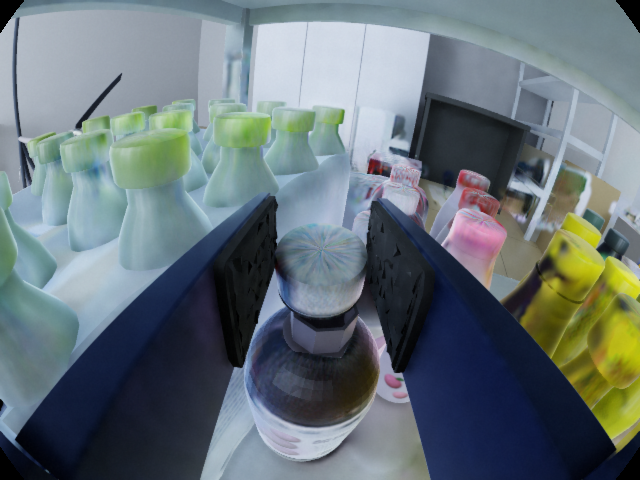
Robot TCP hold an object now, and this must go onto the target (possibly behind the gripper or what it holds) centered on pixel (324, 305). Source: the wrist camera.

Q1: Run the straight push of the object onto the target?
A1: No. Swing the object's rear end 4° right and 9° farther from the camera, pivoting on its leading end. Move the object 3 mm right and 4 mm closer to the camera. Then push it straight on.

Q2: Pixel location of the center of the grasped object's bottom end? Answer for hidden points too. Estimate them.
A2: (320, 284)

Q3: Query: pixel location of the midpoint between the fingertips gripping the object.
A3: (321, 232)

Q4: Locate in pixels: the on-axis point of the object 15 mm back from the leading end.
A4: (321, 256)

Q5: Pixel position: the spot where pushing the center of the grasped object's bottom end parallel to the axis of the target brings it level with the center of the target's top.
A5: (318, 296)

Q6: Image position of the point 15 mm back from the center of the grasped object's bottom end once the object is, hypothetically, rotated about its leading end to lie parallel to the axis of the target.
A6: (324, 252)
